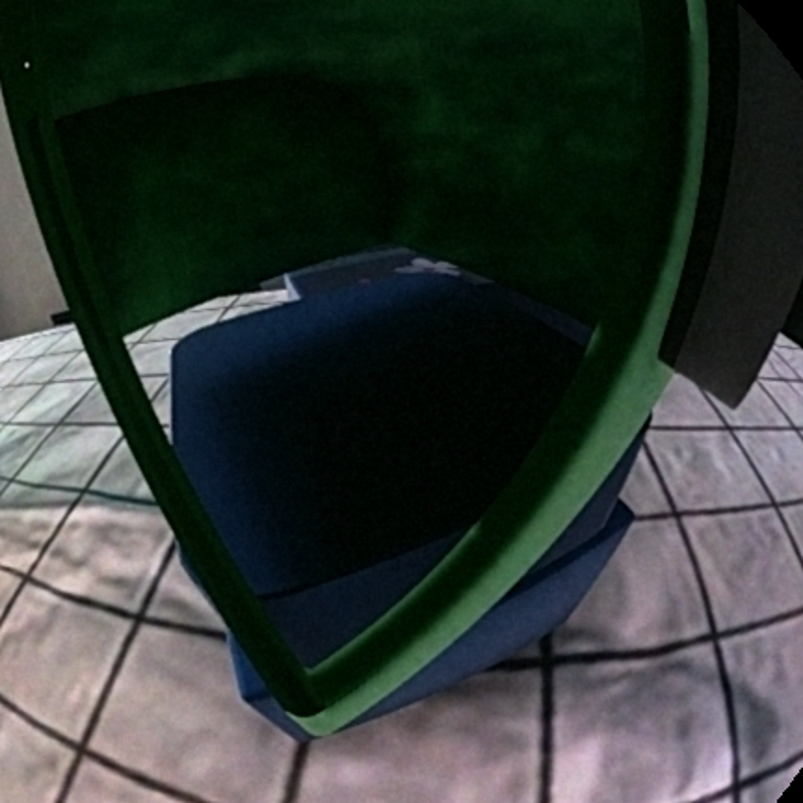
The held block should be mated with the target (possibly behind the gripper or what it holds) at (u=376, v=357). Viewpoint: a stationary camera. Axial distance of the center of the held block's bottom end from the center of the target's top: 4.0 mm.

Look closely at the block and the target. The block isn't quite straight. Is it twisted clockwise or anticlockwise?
anticlockwise
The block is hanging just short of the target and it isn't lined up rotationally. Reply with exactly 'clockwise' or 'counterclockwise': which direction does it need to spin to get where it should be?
clockwise
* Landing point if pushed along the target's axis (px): (381, 370)
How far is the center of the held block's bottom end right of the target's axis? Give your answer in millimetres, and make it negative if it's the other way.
0.6
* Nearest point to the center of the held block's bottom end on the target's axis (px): (374, 331)
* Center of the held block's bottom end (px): (379, 344)
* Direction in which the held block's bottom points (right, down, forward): [0.10, 0.73, 0.67]
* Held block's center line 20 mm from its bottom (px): (376, 187)
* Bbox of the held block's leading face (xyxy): [98, 239, 675, 743]
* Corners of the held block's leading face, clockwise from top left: (98, 345), (389, 239), (675, 371), (316, 743)
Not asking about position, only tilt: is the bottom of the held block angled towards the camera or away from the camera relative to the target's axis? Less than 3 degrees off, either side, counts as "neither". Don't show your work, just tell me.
Away
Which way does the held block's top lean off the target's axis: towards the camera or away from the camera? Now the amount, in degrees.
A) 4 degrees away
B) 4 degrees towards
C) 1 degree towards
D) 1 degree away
B
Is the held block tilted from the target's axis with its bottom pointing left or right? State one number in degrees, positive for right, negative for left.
-4
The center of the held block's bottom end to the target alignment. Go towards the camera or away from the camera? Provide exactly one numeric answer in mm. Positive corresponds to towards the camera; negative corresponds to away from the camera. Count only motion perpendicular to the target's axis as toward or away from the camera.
-3.8
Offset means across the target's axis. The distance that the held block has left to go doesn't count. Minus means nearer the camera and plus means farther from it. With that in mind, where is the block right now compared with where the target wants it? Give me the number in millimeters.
-3.8 mm
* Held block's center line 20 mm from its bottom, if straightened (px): (362, 186)
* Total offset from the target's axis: 3.8 mm
